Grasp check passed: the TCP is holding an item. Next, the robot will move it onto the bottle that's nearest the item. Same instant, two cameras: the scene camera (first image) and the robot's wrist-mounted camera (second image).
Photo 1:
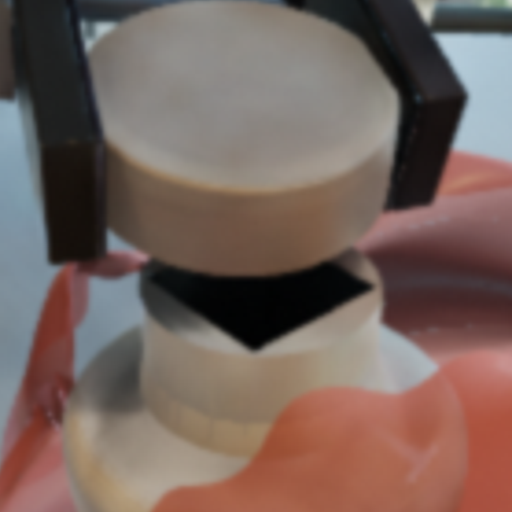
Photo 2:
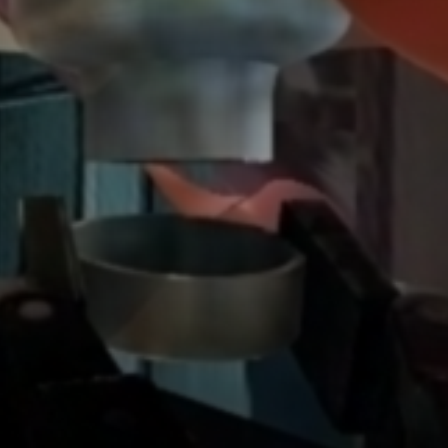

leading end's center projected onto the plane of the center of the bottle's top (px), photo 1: [235, 256]
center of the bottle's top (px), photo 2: [176, 161]
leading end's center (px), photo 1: [234, 165]
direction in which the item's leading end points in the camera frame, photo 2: [0.02, -0.98, -0.20]
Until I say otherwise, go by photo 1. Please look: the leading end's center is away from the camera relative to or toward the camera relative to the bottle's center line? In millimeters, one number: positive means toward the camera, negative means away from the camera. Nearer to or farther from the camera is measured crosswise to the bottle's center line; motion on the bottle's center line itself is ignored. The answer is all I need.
-6.3
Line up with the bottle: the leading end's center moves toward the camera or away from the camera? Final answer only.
toward
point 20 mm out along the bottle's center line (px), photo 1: [259, 139]
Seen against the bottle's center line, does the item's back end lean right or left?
right
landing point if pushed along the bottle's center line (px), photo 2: [178, 160]
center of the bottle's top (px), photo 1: [260, 282]
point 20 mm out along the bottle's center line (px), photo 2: [177, 280]
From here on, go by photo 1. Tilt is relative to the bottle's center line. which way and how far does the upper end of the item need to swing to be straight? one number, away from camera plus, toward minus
+12°
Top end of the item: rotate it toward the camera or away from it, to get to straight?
Away
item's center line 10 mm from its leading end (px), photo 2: [175, 301]
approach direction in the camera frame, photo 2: [0.00, -1.00, 0.01]
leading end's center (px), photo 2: [178, 242]
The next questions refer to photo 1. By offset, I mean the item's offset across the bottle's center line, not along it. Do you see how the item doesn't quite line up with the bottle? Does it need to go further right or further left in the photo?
It needs to go further right.
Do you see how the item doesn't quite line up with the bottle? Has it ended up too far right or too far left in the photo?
It's ended up too far left.
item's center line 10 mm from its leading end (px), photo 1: [237, 100]
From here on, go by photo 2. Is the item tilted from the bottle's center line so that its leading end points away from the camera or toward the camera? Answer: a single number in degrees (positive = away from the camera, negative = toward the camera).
-12
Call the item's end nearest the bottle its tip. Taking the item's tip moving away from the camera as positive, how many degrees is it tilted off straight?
-12°
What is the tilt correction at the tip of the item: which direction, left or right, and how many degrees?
Left, 4°
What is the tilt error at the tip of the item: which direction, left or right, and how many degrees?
Right, 4°
